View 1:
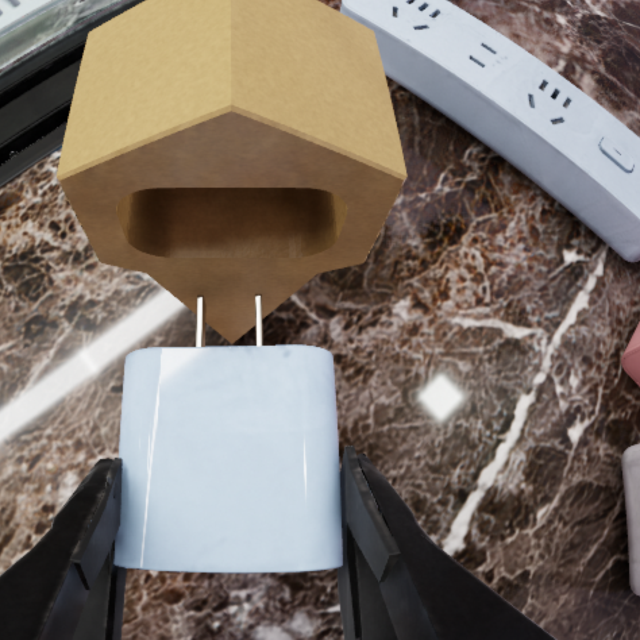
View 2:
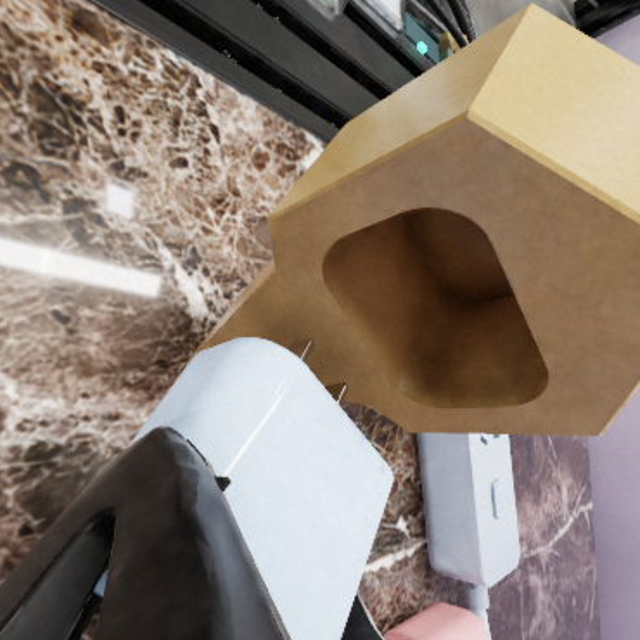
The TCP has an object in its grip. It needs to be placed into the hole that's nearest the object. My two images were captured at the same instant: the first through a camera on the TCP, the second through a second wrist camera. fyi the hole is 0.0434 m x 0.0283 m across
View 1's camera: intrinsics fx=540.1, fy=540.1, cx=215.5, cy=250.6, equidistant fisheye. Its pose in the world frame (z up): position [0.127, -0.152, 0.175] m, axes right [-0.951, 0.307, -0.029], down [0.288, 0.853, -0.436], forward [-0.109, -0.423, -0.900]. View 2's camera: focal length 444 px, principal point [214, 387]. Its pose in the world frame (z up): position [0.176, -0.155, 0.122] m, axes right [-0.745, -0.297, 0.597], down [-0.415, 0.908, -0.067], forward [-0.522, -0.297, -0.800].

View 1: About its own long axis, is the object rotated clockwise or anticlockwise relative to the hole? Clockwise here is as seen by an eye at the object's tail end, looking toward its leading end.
anticlockwise
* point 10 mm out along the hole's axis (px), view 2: [411, 366]
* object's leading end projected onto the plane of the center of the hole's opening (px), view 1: [230, 269]
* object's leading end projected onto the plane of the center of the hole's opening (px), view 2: [333, 341]
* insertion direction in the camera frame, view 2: [0.52, -0.73, 0.45]
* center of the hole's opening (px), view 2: [429, 326]
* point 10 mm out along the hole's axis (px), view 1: [231, 274]
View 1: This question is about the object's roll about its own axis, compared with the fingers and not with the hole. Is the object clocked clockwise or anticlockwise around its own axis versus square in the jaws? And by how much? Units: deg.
anticlockwise, 4°
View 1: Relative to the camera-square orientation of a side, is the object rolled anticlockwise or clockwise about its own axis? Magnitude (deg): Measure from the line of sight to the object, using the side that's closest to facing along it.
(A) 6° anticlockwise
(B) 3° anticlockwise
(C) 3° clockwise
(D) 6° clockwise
B
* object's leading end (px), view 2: [319, 365]
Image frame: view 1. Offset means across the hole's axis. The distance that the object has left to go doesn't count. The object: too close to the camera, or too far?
Too far
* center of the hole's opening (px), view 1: [231, 226]
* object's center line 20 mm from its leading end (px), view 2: [280, 440]
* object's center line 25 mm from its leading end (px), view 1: [229, 408]
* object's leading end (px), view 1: [229, 298]
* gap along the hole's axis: 7.0 mm
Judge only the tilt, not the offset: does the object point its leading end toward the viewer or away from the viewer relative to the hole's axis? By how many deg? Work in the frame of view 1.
away, 4°
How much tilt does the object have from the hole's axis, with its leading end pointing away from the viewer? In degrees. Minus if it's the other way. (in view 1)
4
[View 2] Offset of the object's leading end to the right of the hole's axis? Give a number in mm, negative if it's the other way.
-14.5
